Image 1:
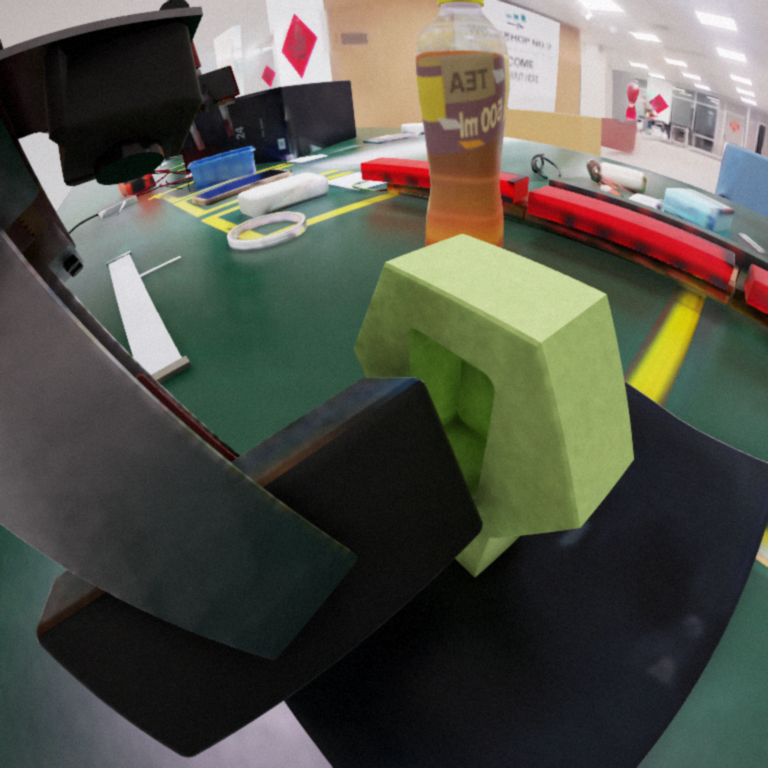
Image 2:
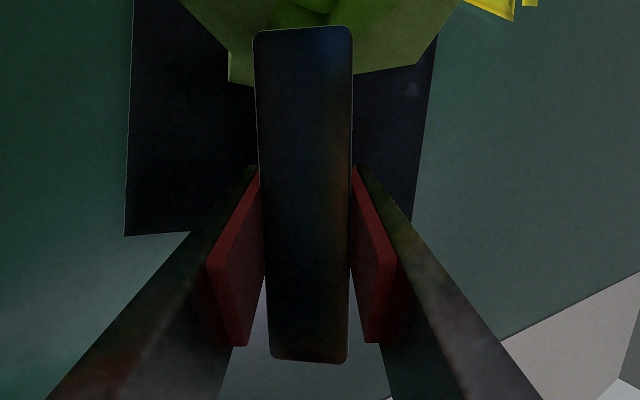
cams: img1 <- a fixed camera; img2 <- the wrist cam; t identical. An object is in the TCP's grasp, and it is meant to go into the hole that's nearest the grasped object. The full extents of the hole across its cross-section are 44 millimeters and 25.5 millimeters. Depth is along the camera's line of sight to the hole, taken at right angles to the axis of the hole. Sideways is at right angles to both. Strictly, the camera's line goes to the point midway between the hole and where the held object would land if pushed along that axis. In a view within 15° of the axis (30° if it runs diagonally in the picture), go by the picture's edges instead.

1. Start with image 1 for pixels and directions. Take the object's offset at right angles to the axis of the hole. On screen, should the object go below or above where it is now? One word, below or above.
above
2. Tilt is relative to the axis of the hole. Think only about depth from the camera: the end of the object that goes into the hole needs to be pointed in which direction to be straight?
Toward the camera
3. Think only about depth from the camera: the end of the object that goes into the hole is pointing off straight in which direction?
Away from the camera
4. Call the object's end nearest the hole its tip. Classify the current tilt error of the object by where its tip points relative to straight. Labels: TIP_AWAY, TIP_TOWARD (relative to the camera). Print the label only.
TIP_AWAY
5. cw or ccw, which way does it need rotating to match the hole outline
cw
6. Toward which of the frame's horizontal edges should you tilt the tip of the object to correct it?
Toward the bottom edge
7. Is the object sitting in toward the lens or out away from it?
out
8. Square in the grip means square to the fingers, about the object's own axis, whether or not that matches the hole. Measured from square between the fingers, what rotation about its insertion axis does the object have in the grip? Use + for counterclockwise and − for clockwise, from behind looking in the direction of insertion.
8°
